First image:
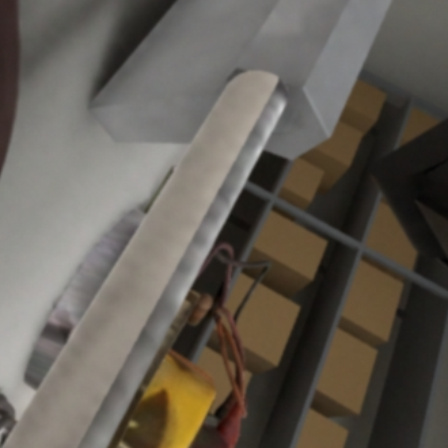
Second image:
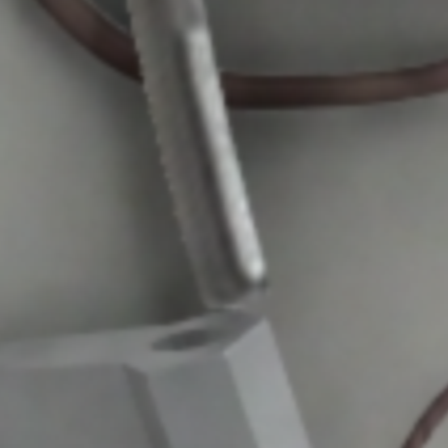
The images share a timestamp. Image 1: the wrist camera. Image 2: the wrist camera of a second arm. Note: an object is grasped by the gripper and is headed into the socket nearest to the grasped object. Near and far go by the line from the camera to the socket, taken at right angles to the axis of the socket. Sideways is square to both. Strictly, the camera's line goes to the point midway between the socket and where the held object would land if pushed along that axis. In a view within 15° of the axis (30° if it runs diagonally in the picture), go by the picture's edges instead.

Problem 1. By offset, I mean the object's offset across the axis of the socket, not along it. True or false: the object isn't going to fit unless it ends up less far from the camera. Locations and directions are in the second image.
True
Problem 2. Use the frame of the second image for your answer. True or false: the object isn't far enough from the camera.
False
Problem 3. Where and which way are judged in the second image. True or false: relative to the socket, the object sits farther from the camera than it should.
True
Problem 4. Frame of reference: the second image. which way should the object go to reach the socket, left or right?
left
